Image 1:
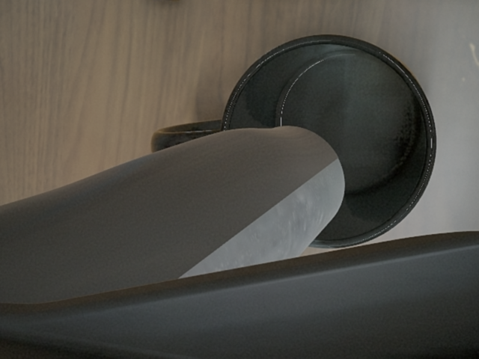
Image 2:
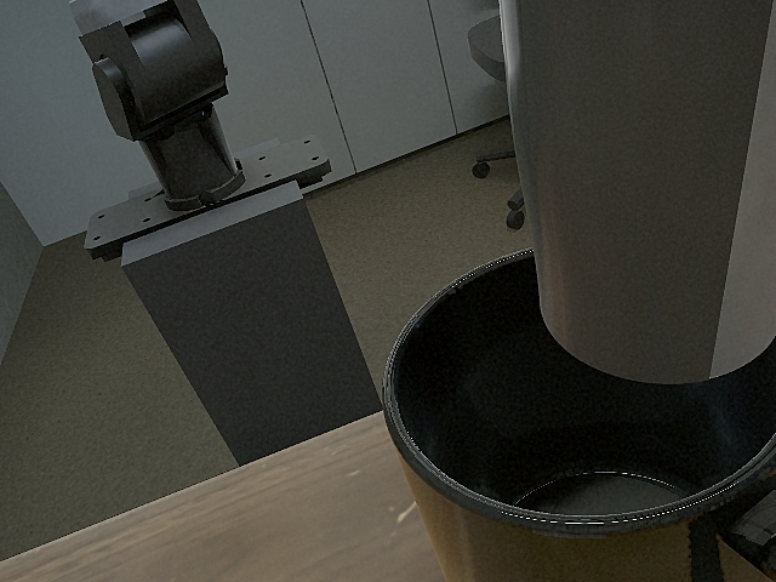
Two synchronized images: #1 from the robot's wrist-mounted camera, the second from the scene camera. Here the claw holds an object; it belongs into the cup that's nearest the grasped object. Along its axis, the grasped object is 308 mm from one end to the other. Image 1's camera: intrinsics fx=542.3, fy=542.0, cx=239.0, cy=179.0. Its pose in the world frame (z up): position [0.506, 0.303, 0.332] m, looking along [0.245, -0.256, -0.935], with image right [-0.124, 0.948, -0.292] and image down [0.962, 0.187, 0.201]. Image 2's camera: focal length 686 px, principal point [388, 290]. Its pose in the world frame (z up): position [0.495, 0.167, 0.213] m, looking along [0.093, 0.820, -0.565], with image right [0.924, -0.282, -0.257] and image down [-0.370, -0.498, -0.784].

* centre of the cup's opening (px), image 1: [321, 146]
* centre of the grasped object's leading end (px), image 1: [290, 180]
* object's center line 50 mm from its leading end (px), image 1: [242, 213]
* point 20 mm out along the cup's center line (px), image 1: [313, 153]
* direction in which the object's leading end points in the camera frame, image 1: [0.40, -0.21, 0.89]
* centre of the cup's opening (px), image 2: [577, 350]
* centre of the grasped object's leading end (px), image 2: [654, 301]
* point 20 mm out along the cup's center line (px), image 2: [567, 280]
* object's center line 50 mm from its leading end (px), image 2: [671, 71]
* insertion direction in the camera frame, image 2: [0.26, 0.78, 0.56]
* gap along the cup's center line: 13.2 mm
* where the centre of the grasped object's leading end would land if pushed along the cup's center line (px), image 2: [656, 348]
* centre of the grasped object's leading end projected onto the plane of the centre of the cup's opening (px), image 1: [296, 174]
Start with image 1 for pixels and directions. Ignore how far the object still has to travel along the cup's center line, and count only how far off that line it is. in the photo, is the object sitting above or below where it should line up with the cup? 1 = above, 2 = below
2
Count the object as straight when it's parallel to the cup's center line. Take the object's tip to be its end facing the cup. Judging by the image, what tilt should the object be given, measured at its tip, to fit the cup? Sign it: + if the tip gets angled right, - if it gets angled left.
-6°
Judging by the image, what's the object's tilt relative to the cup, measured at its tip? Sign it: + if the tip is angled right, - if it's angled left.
6°
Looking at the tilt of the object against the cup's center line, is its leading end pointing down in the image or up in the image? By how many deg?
up, 1°
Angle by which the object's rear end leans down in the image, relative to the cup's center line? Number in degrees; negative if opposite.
+1
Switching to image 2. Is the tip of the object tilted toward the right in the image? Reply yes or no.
no
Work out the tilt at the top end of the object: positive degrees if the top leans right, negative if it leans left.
+5°
